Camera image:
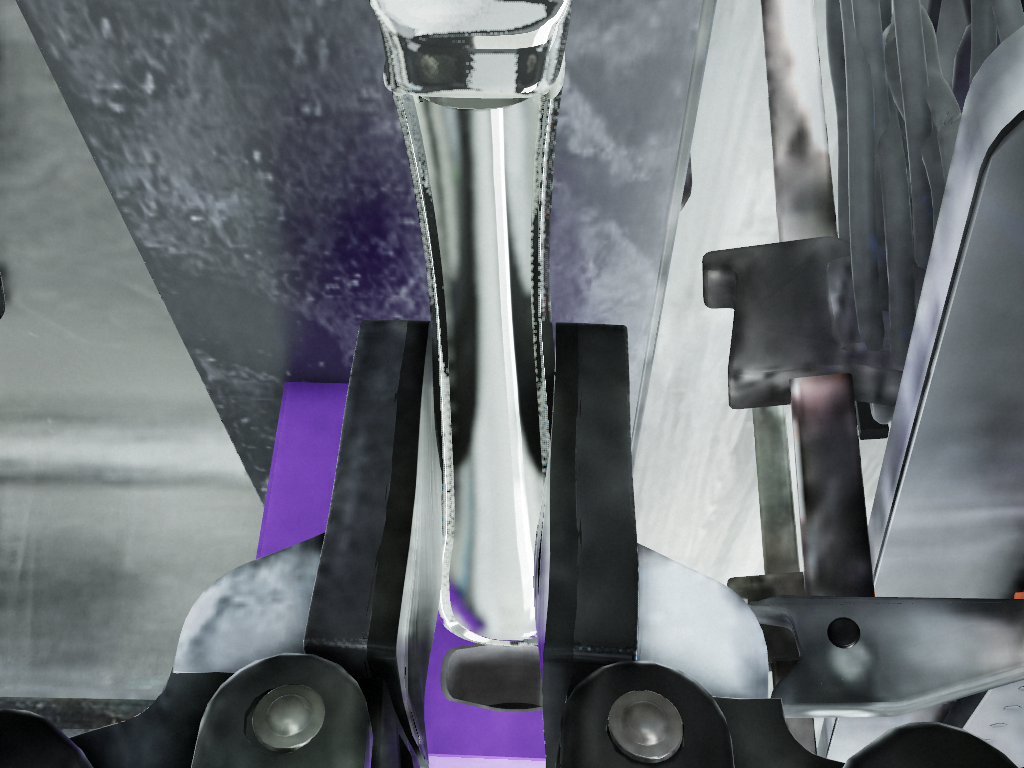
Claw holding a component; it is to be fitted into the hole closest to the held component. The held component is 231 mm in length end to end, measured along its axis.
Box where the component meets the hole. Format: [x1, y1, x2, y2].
[260, 358, 670, 768]
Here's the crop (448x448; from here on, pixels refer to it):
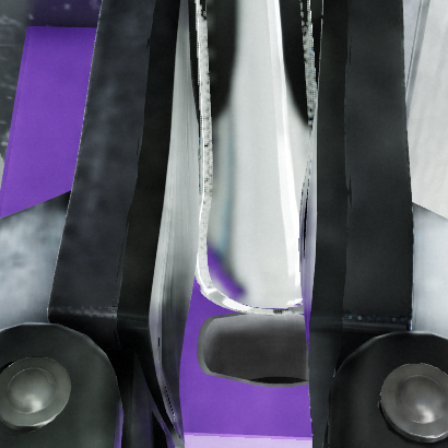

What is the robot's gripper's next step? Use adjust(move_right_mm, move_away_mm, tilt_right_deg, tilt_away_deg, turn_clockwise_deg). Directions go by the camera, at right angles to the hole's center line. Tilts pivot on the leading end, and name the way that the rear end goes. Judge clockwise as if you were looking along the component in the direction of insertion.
adjust(-0.1, 0.1, -1, -1, 0)

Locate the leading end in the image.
(271, 289)

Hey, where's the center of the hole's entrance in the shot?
(275, 347)

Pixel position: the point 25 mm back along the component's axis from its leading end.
(267, 216)

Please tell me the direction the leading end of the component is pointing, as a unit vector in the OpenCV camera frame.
[0.01, 0.52, 0.86]

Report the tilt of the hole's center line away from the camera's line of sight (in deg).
16

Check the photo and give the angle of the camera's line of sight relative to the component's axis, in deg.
20

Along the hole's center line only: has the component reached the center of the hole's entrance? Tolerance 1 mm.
no

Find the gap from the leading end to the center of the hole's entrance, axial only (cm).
2.8

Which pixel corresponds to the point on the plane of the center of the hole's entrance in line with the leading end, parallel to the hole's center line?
(276, 347)
